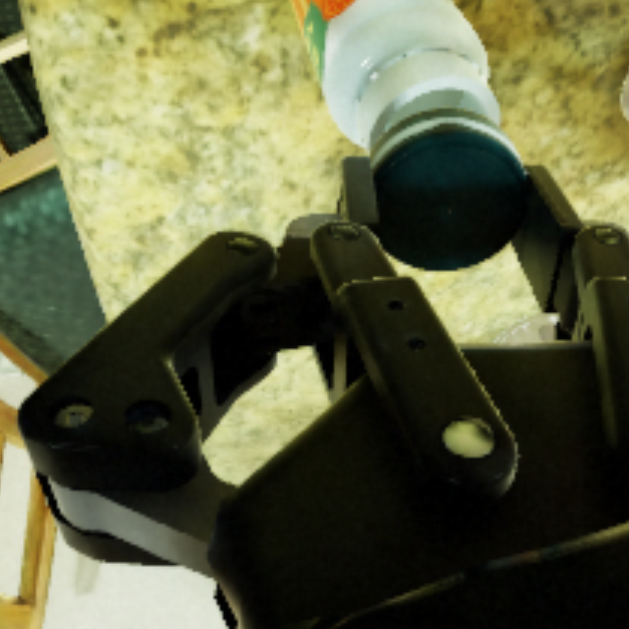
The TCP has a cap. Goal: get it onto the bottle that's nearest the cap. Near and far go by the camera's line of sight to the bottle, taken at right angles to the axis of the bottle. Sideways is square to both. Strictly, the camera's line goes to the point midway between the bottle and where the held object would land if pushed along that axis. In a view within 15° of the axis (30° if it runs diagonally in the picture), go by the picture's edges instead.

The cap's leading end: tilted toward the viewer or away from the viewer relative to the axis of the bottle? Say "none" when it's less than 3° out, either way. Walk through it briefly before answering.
If it were straight, the cap would be seen about 48° from end-on
It's seen about 33° from end-on
Its rear end leans 48 - 33 = 15° toward the viewer, so its leading end points away from the viewer
Answer: away

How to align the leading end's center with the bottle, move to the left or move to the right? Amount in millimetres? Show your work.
Leading end at (441, 178), bottle at (436, 135)
Gap along the axis ≈ 15.8 mm
Pushed straight on, it lands at (423, 139)
Its miss has a component of 13.4 px to the left
Scale that way ≈ 3.66 px/mm
Offset = 13.4 / 3.66 = 3.7 mm
Answer: right, 3.7 mm

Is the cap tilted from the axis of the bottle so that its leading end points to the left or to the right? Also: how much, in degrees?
right, 6°
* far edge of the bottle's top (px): (456, 178)
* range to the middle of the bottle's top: 18.3 cm
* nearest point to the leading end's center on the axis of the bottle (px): (455, 173)
